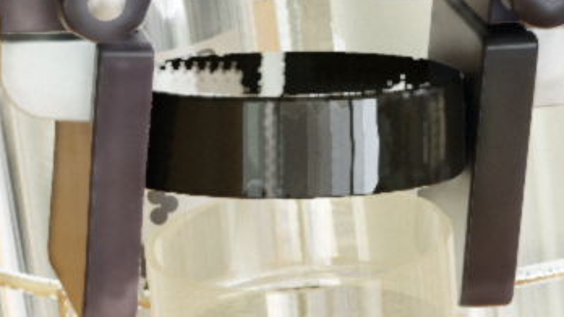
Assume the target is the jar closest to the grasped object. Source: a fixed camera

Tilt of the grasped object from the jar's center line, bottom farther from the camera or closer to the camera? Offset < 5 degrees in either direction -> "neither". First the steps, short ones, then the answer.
If it were straight, the grasped object would be seen about 71° from end-on
It's seen about 81° from end-on
Its rear end leans 81 - 71 = 10° farther from the camera, so its bottom points closer to the camera
Answer: Closer
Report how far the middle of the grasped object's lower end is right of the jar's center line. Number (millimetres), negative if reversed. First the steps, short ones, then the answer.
Bottom at (288, 170), jar at (297, 237)
Gap along the axis ≈ 9.1 mm
Pushed straight on, it lands at (295, 237)
Its miss has a component of 2.9 px left
Scale that way ≈ 7.82 px/mm
Offset = 2.9 / 7.82 = 0.4 mm
Answer: -0.4
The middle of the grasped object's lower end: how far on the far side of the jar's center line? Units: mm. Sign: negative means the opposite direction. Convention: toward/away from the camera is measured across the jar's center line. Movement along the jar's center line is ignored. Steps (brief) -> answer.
Bottom at (288, 170), jar at (297, 237)
Gap along the axis ≈ 9.1 mm
Pushed straight on, it lands at (295, 237)
Its miss has a component of 0.1 px farther from the camera
Scale that way ≈ 2.72 px/mm
Offset = 0.1 / 2.72 = 0.0 mm
Answer: 0.0
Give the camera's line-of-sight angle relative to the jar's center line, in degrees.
70 degrees
